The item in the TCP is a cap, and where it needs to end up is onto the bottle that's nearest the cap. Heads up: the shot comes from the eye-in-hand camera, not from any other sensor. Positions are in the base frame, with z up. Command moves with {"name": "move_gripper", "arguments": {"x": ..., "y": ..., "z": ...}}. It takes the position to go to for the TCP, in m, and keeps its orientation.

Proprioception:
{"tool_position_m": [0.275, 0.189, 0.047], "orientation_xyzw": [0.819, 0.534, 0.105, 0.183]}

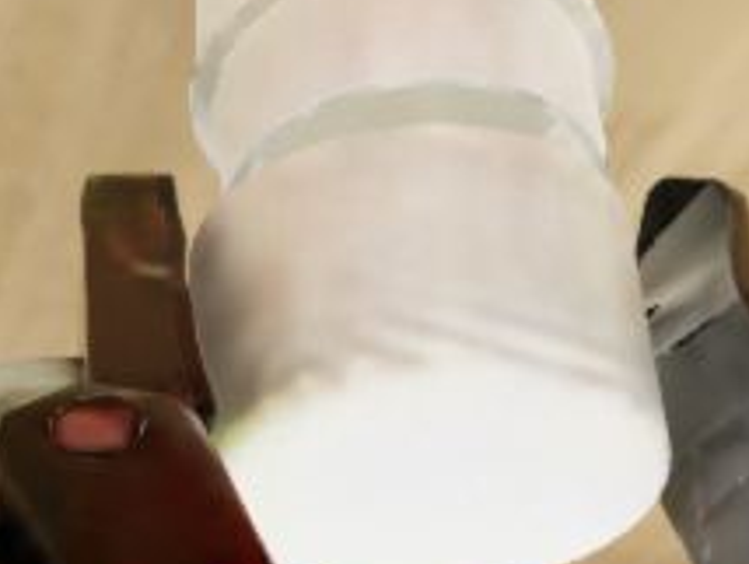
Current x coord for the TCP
0.275 m
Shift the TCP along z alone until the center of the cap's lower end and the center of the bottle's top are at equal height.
{"name": "move_gripper", "arguments": {"x": 0.275, "y": 0.189, "z": 0.043}}
